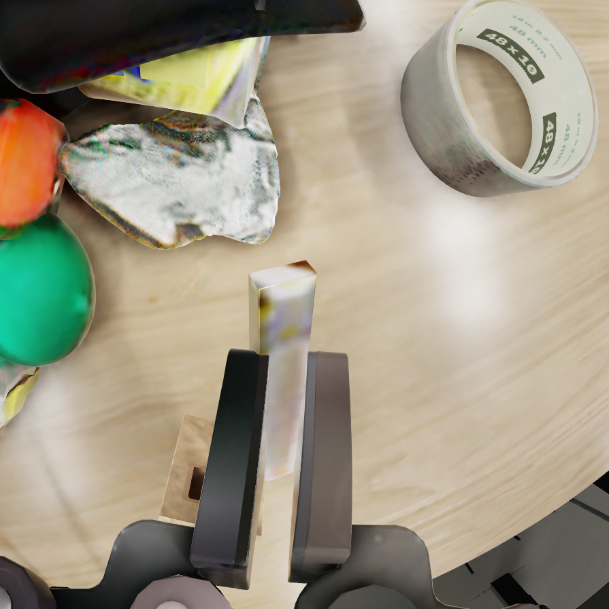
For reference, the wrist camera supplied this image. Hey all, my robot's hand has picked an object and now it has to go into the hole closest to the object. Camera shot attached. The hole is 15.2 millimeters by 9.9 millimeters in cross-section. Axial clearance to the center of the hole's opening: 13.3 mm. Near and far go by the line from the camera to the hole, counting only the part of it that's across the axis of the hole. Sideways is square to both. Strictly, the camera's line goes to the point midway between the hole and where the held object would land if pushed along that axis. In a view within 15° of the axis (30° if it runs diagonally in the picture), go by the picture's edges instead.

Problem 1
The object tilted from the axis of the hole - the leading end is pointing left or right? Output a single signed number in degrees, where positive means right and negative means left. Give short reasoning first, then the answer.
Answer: Leading end at [272, 473]
50 mm back along its center line: [278, 311]
If it were straight, that would be at [356, 320]
The difference has a component of 74.5 px left
At about 6.21 px/mm, that's 74.5 / 6.21 = 12.0 mm
Its back end leans asin(12.0 / 50) = 14° that way, so its leading end points right
Answer: 14
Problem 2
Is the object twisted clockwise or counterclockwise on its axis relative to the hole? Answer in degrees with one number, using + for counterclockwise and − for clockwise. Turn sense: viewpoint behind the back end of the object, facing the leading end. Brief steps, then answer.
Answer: Across its leading end, its midline runs from [254, 478] to [290, 467]
Matched to the hole, that would run from [253, 472] to [291, 473]
So it's rolled about 24° counterclockwise
Answer: 24
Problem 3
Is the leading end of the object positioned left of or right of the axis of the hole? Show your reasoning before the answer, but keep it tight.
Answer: Leading end at [272, 473], hole at [219, 488]
Gap along the axis ≈ 13.3 mm
Pushed straight in, it lands at [258, 496]
Its miss has a component of 38.5 px right
Scale that way ≈ 3.8 px/mm
Offset = 38.5 / 3.8 = 10.1 mm
Answer: Right
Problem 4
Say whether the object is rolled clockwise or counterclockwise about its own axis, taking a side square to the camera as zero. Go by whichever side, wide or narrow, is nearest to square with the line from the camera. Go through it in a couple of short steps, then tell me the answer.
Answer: Across its leading end, its midline runs from [254, 478] to [290, 467]
Square to the camera, that would run from [253, 472] to [291, 473]
So it's rolled about 23° counterclockwise
Answer: Counterclockwise
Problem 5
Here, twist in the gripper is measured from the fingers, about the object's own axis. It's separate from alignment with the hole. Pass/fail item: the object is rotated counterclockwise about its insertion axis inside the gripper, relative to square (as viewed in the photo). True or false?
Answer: True
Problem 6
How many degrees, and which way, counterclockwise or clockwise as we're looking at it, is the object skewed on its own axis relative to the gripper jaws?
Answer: 25 degrees counterclockwise
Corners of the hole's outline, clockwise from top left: [194, 466], [249, 478], [246, 509], [187, 497]
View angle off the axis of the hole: 29 degrees
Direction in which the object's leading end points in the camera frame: [-0.01, 0.86, 0.52]
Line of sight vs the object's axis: 30 degrees
